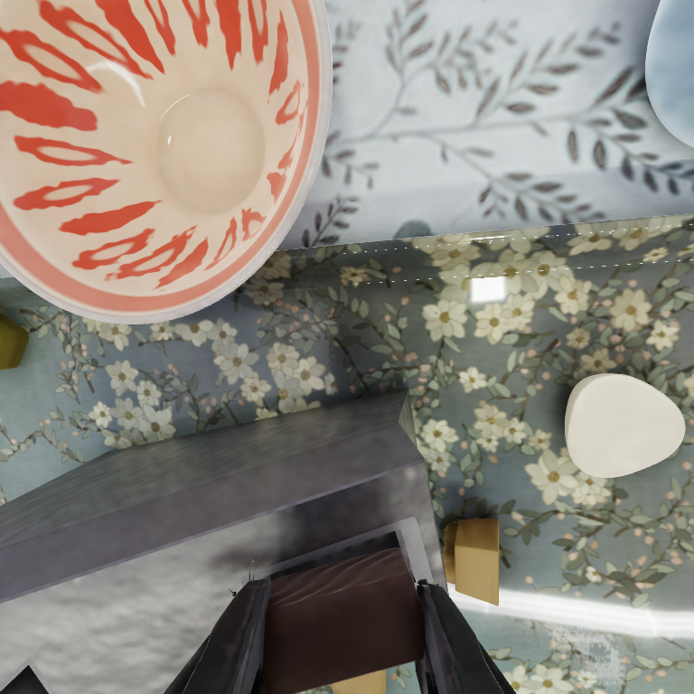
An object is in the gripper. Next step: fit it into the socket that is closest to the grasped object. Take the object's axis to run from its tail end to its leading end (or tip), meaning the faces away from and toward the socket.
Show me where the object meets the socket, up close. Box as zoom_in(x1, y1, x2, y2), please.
zoom_in(190, 354, 530, 694)
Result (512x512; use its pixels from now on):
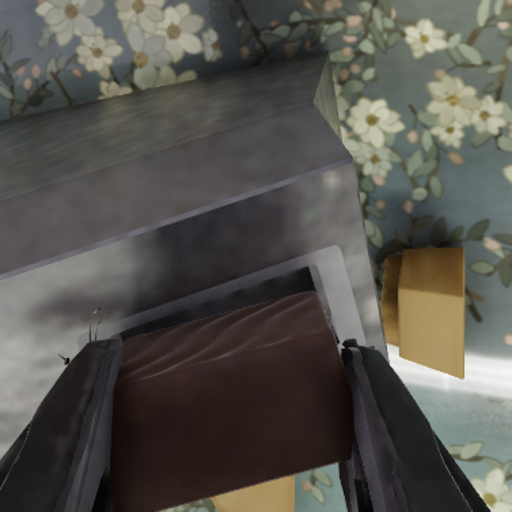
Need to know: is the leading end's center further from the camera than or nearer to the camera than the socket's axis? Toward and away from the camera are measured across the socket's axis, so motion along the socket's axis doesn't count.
nearer
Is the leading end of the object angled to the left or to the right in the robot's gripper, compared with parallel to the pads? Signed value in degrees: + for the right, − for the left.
1
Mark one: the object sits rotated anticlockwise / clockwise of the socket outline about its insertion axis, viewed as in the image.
clockwise
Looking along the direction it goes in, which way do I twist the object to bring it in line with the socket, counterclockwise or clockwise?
Twist it 2° counterclockwise.
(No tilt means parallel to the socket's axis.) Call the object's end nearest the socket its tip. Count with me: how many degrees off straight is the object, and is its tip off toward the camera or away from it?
29 degrees, away from the camera.
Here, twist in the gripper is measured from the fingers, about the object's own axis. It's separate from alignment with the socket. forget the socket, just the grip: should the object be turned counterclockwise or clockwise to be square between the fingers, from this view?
clockwise
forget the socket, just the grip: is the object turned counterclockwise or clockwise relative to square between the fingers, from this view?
counterclockwise
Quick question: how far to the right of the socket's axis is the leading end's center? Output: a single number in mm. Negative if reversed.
0.0
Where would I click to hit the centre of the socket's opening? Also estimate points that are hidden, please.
(226, 341)
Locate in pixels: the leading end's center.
(231, 358)
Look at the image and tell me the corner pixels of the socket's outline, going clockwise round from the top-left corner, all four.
(101, 338), (322, 260), (340, 344), (133, 421)
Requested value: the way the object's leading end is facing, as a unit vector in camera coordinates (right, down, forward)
[0.00, 0.16, 0.99]
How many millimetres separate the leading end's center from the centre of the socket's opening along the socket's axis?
5.2 mm
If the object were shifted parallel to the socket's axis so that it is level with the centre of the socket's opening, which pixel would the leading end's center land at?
(224, 333)
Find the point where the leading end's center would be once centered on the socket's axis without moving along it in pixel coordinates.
(233, 367)
